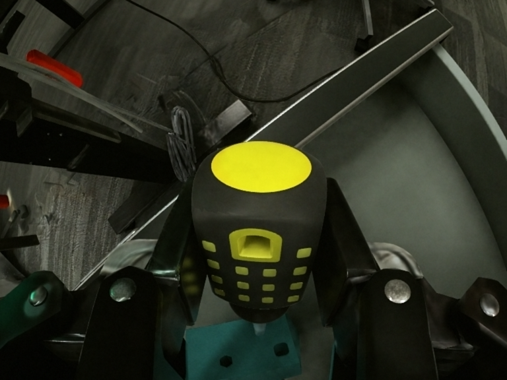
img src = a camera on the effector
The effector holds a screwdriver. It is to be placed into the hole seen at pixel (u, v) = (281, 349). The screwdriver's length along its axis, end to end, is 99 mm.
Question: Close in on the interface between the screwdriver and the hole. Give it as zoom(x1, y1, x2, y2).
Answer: zoom(220, 280, 320, 380)
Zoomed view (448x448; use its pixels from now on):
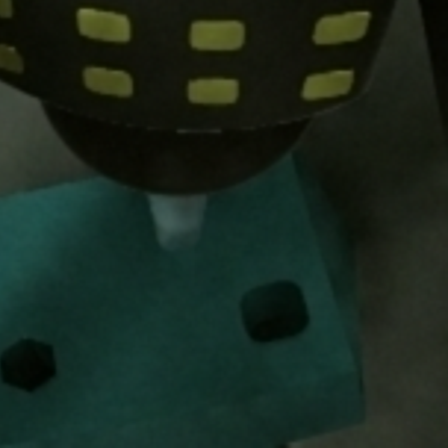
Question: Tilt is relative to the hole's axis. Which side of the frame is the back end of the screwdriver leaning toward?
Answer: Right
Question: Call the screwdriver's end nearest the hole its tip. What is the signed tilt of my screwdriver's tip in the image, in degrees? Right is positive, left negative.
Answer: -8.3°
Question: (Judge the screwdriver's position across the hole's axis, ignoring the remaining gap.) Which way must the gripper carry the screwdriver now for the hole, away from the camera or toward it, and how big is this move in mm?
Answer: Toward the camera, 7.3 mm.
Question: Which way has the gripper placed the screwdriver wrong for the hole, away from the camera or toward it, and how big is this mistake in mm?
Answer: Away from the camera, 7.3 mm.
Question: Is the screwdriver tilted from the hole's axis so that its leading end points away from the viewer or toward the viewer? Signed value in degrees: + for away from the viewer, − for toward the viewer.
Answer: +8.4
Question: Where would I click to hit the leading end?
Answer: (176, 241)
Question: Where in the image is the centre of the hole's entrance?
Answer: (274, 311)
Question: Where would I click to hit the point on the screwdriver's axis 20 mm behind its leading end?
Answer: (177, 172)
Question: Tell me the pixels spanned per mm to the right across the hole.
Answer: 8.5
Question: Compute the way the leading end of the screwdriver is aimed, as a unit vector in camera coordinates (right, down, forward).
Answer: [0.01, 0.80, 0.60]
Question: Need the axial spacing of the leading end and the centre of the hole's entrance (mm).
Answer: 12.2
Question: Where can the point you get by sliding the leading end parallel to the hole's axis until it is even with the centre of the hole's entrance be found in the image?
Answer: (194, 283)
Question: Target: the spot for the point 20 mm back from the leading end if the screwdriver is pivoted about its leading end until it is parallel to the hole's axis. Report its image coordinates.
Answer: (141, 156)
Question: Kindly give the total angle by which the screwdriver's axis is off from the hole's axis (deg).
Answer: 11.8
